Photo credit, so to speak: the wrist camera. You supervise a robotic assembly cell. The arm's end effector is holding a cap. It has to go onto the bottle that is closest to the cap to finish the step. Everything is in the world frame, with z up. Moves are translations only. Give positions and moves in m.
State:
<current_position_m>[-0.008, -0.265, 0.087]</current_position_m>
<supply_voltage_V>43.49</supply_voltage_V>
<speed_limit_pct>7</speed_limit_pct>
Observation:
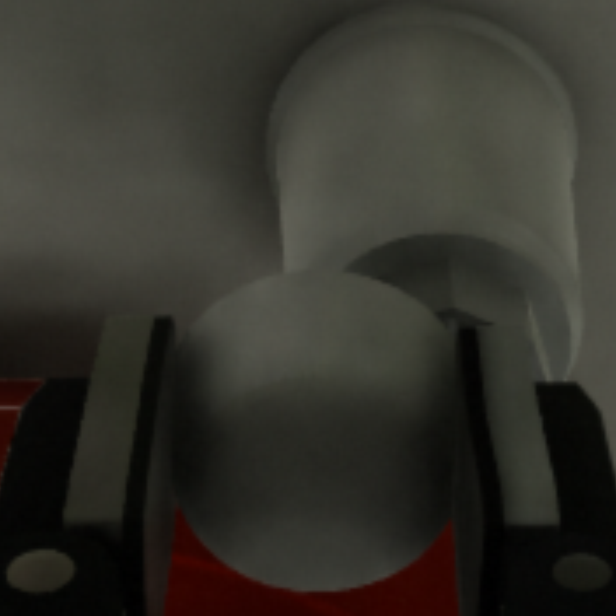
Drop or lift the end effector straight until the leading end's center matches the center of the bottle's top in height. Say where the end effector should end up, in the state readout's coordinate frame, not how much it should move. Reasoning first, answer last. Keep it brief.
Now at [-0.008, -0.265, 0.087]
Move by [0.000, 0.000, -0.014]
x: -0.008 + 0.000 = -0.008
y: -0.265 + 0.000 = -0.265
z: 0.087 - 0.014 = 0.073
Answer: [-0.008, -0.265, 0.073]
